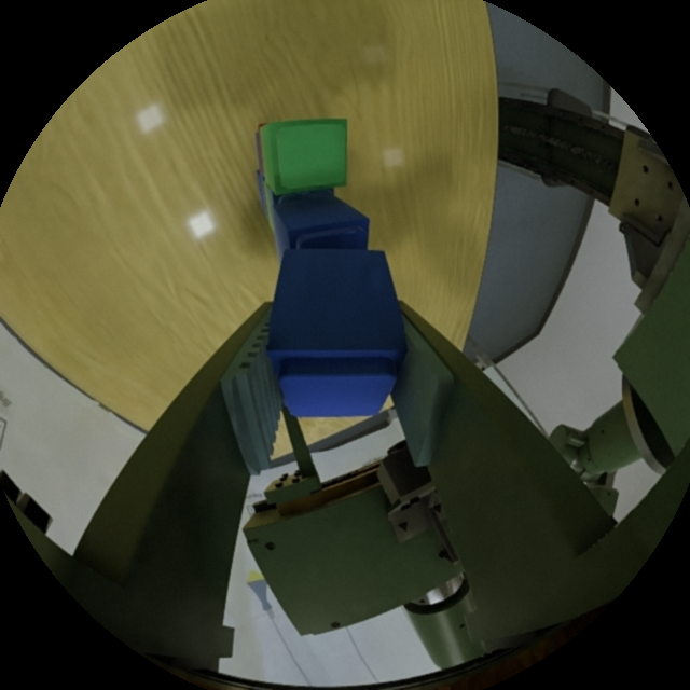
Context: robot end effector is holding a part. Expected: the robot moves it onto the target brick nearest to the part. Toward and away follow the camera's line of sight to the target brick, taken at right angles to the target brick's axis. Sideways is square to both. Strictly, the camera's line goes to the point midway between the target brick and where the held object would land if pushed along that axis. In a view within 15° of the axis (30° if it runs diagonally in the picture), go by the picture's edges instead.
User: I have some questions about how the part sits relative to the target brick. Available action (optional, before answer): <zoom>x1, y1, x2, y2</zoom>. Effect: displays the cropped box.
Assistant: <zoom>210, 170, 480, 440</zoom>
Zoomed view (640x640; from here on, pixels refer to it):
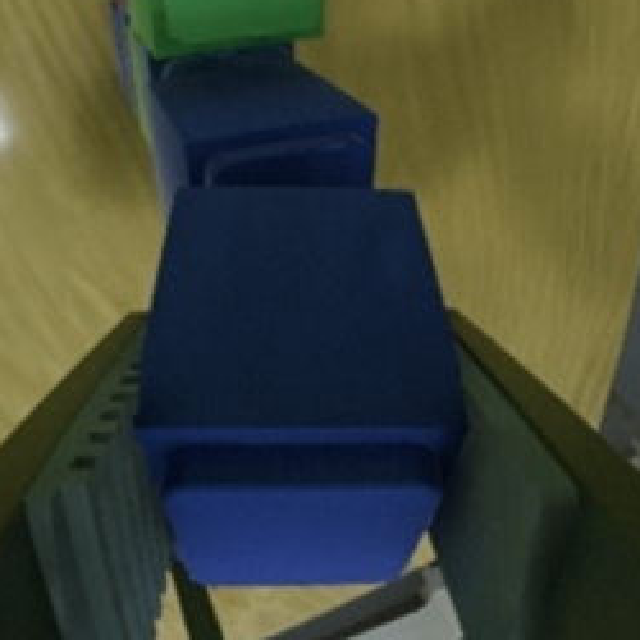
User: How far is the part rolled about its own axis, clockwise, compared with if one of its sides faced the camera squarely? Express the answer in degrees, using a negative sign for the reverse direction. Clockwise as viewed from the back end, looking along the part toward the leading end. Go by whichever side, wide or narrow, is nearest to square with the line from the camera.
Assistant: +3
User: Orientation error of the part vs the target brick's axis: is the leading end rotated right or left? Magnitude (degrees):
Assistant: right, 20 deg
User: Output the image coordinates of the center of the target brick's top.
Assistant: [297, 226]
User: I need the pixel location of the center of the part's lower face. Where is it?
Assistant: [291, 274]
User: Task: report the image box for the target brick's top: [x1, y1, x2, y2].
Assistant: [208, 139, 378, 311]
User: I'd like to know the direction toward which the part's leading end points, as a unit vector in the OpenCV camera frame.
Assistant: [-0.05, -0.82, 0.58]
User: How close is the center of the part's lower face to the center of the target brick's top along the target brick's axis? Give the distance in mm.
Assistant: 9.5 mm
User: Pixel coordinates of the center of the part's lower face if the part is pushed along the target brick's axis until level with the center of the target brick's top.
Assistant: [271, 243]
